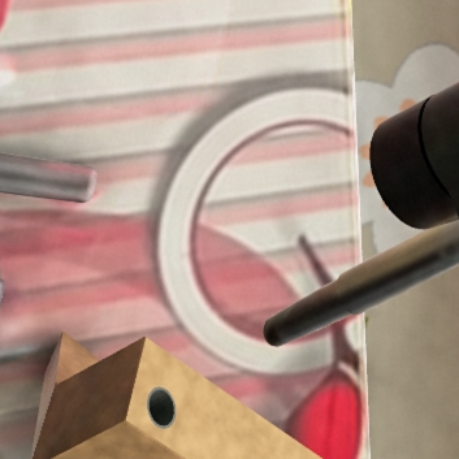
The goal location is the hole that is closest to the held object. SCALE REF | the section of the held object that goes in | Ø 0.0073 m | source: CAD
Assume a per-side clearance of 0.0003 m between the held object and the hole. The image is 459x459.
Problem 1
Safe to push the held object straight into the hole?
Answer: Not yet. Tilt the held object's rear end 7° to the far side, pivoting on its leading end. Shift the held object 3 mm toward the bottom of the picture and 1 mm to the near side. Then guide it straight in.

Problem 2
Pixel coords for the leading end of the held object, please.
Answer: (270, 333)

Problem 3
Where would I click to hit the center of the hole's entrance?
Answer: (161, 407)

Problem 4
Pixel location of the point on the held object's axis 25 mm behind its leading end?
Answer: (349, 294)

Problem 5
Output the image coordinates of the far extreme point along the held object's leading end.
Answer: (280, 329)

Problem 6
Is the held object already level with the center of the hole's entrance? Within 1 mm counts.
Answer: no

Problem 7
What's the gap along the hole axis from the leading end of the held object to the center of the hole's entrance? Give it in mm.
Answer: 35 mm

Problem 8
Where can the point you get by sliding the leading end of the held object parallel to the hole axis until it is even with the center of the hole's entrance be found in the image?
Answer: (160, 391)
